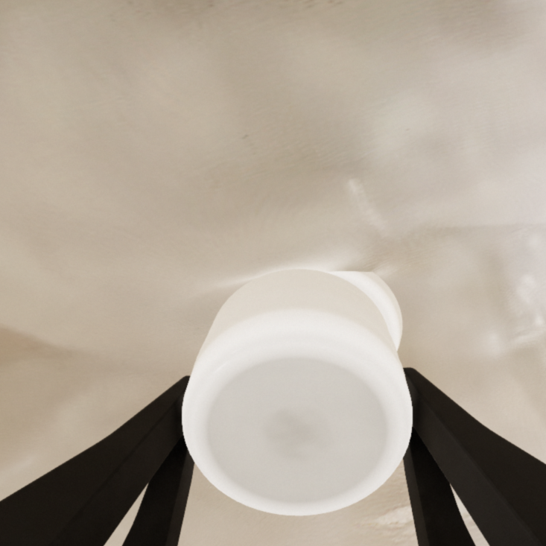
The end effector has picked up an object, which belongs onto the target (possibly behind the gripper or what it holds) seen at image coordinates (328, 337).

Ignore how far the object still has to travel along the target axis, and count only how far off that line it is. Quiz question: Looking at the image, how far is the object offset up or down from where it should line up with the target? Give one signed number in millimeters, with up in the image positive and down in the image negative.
+10.6 mm
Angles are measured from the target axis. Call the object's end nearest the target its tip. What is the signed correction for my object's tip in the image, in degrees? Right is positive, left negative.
16°
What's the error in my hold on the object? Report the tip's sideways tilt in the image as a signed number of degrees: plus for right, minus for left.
-16°
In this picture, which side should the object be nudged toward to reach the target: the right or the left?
It should be nudged toward the left.
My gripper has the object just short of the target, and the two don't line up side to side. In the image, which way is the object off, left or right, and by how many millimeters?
Right, 1.2 mm
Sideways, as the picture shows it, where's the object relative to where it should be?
Too far right
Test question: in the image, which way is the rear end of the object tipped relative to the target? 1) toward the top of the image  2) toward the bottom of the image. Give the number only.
2
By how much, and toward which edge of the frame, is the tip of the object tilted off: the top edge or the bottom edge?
6° toward the top edge
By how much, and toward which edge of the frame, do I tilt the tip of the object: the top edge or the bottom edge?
6° toward the bottom edge
